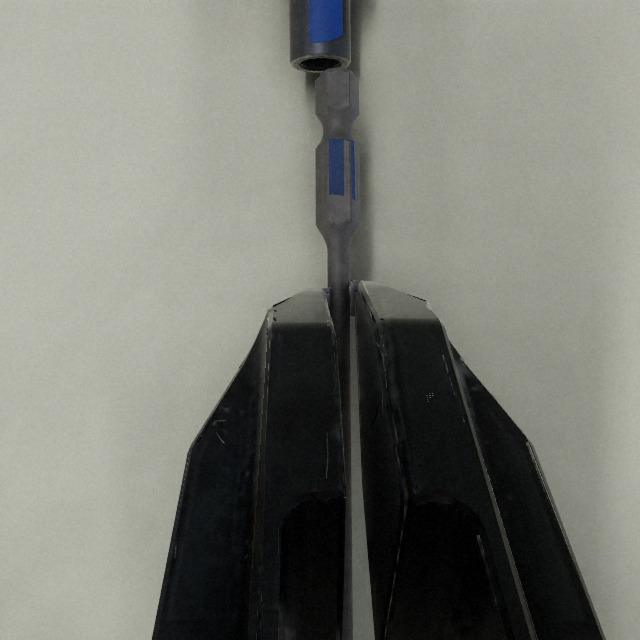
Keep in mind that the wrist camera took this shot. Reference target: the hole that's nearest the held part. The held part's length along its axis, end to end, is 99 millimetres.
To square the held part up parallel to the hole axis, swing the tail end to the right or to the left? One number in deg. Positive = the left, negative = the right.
0

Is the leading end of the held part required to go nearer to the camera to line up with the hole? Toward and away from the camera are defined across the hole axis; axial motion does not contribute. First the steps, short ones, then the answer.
Leading end at (337, 75), hole at (320, 64)
Gap along the axis ≈ 3.2 mm
Pushed straight in, it lands at (336, 55)
Its miss has a component of 9.0 px nearer to the camera
Scale that way ≈ 1.78 px/mm
Offset = 9.0 / 1.78 = 5.1 mm
Answer: No

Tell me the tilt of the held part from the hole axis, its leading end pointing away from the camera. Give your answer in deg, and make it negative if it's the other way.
13

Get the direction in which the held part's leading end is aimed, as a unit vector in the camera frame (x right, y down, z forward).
[0.00, -0.99, 0.16]

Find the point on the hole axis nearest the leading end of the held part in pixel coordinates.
(320, 83)

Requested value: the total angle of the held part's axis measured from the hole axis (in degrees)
13 degrees
